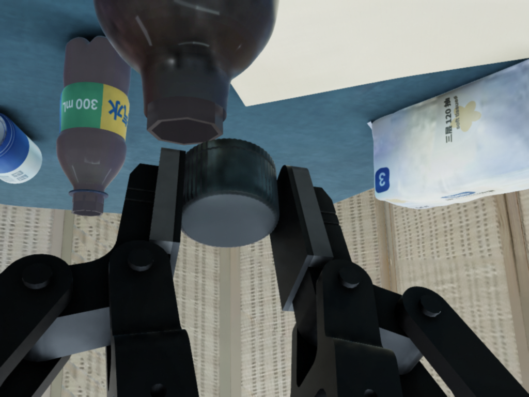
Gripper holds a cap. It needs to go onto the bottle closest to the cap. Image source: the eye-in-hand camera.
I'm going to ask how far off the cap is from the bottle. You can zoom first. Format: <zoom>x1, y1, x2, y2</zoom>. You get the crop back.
<zoom>40, 50, 330, 340</zoom>
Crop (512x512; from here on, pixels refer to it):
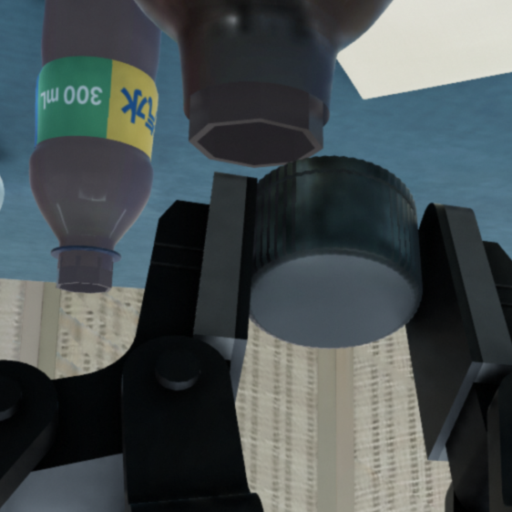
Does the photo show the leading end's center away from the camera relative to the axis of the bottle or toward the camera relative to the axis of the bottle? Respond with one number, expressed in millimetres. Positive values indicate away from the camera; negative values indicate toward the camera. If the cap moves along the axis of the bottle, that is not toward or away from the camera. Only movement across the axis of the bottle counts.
-7.6
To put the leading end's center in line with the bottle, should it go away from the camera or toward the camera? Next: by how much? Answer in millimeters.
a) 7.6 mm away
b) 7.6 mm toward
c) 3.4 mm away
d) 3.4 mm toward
a
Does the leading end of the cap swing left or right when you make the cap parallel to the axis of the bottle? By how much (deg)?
0 deg
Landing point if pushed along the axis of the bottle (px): x=331, y=131
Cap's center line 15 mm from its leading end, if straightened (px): x=330, y=299
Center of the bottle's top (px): x=256, y=145
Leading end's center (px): x=330, y=215
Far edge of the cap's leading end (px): x=326, y=267
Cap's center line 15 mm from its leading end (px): x=331, y=285
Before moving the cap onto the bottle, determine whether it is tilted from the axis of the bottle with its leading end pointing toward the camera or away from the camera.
Away
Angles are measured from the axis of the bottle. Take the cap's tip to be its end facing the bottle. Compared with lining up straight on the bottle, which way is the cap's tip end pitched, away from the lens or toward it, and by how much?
Away from the lens, 24°
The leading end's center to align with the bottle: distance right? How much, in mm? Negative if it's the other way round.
-13.5
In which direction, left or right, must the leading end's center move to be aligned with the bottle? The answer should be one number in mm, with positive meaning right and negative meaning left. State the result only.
-13.5
